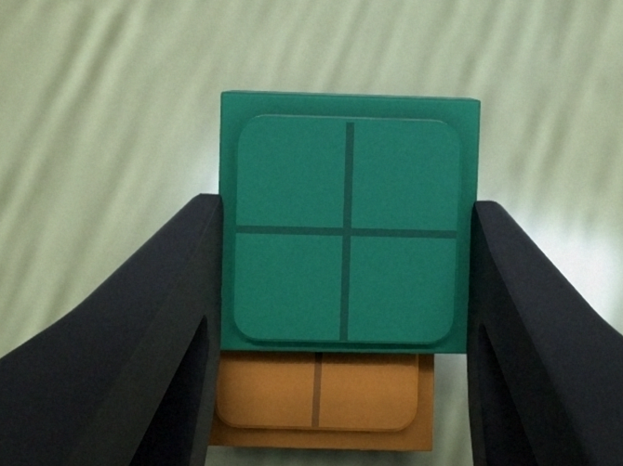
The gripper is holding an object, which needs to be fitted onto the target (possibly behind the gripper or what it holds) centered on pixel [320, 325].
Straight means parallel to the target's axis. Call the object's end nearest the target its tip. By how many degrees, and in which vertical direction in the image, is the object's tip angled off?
18° up
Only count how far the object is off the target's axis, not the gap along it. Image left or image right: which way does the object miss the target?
Image right
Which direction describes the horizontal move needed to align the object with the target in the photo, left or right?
Left
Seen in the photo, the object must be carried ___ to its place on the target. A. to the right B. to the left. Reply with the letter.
B
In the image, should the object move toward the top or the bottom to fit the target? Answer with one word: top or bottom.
bottom
